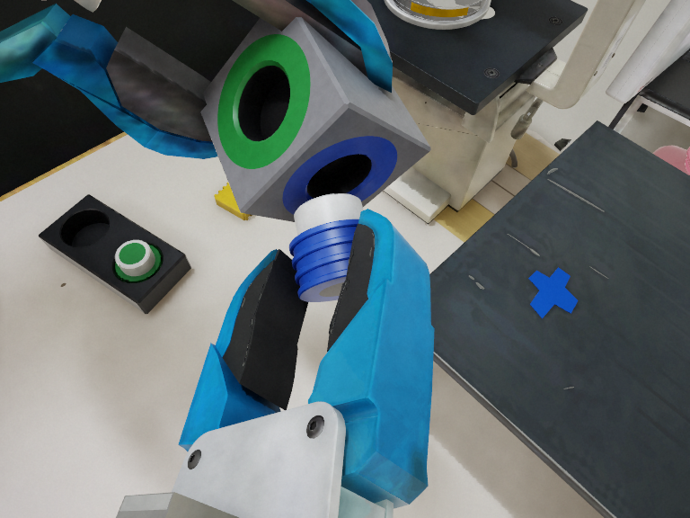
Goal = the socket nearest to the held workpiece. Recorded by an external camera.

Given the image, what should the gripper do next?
Tilt the held workpiece's tail end 12° right and 4° closer to the camera, pivoting on its leading end. Shift the held workpiece 11 mm right and 2 mm closer to the camera. Then slide it straight in.
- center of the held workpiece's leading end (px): (327, 208)
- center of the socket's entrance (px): (341, 180)
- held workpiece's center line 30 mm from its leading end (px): (341, 269)
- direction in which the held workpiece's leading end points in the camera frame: [-0.22, -0.93, 0.29]
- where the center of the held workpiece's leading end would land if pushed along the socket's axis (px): (320, 193)
